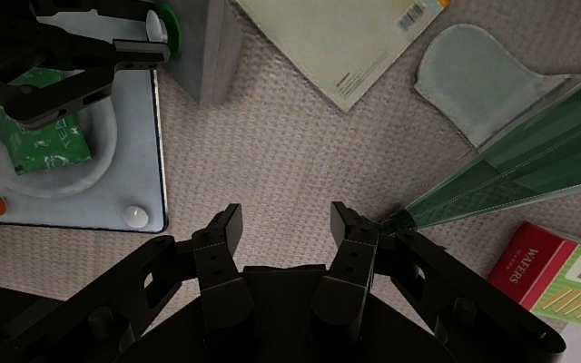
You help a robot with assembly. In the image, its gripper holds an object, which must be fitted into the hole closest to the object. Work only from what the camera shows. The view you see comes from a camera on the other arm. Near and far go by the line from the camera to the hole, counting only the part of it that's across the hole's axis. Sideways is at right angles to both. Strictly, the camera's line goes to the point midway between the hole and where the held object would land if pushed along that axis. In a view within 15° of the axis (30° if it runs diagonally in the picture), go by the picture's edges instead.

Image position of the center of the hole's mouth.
x=169, y=31

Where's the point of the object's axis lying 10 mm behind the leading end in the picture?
x=149, y=31

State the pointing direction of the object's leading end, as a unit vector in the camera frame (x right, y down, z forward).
[0.72, -0.28, 0.63]

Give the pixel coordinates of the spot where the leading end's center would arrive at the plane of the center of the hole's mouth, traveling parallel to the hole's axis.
x=168, y=33

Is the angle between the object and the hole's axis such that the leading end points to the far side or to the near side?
near side

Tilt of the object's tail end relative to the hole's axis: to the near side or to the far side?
far side

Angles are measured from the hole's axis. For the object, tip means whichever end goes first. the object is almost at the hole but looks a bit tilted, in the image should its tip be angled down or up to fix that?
its tip should be angled up.
